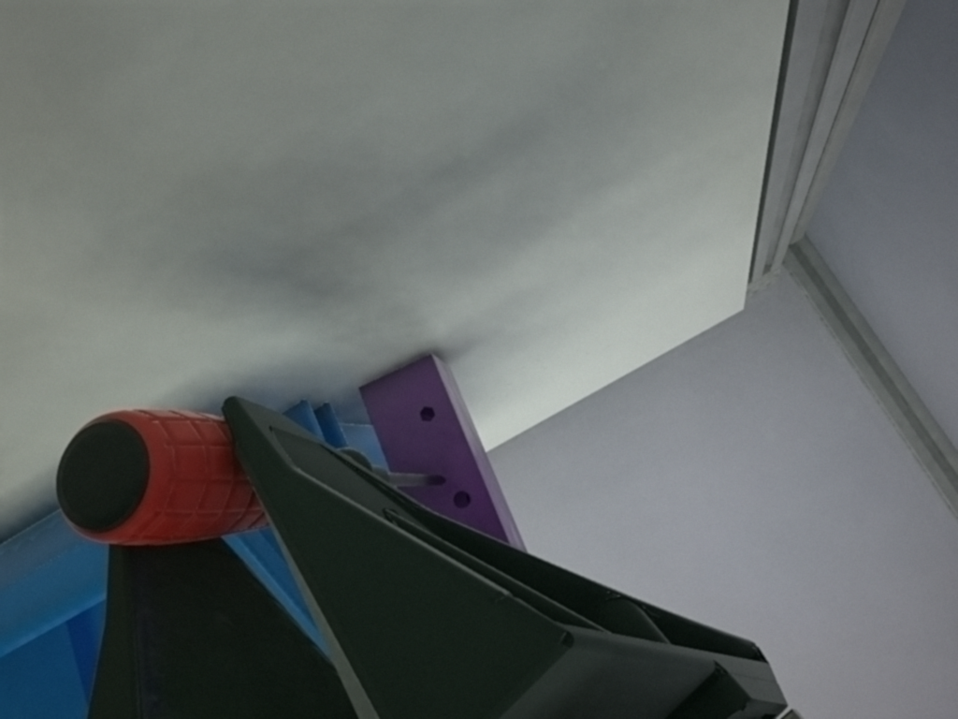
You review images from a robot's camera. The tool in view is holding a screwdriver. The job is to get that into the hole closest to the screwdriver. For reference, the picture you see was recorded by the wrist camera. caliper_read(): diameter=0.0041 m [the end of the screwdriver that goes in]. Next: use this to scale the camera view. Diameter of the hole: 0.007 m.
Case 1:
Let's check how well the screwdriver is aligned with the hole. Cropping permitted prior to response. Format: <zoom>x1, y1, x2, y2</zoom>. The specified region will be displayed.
<zoom>400, 440, 500, 540</zoom>
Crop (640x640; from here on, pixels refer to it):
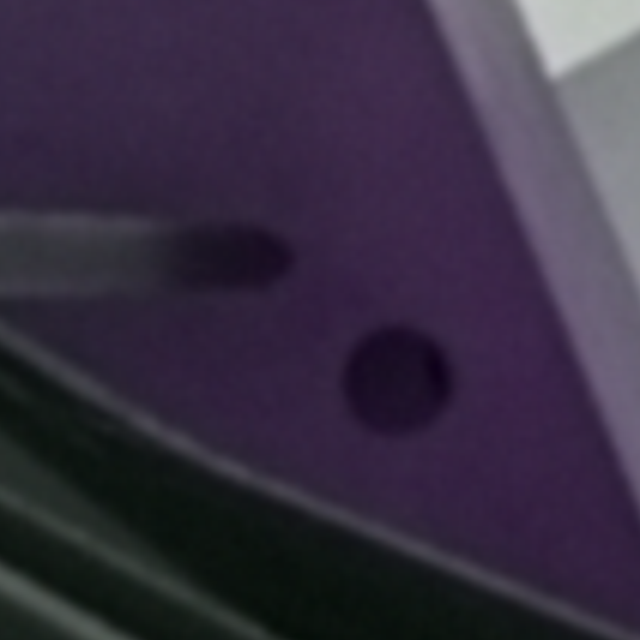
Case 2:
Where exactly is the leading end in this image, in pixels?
[283, 258]
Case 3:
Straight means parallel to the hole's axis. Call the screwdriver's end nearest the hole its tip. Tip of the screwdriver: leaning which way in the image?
Right
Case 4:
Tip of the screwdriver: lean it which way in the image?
Left
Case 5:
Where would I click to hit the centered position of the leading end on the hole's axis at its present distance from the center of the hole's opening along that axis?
[388, 382]
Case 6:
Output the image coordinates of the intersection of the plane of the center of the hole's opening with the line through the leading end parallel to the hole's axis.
[292, 258]
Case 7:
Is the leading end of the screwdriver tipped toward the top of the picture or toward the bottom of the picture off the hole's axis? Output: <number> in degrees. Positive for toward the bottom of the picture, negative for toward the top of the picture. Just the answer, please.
1
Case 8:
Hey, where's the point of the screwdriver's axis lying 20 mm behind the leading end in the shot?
[174, 257]
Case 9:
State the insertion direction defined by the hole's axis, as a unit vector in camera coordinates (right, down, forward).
[0.18, 0.18, 0.97]
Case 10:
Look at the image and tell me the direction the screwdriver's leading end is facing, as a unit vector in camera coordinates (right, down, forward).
[0.26, 0.19, 0.95]
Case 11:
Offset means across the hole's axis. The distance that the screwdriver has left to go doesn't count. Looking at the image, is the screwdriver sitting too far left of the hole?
Yes
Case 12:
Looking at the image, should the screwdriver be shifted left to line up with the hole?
No
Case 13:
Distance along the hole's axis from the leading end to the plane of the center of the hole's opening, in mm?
Hard to tell when looking along the axis: probably 0 to 11 mm. A look from the side would settle it.
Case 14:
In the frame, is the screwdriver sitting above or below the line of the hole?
Above
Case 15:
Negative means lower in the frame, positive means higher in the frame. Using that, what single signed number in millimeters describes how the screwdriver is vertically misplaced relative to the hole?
+8 mm
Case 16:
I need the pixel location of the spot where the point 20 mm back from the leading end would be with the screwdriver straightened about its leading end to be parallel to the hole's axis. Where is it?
[203, 263]
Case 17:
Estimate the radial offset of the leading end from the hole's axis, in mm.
10 mm
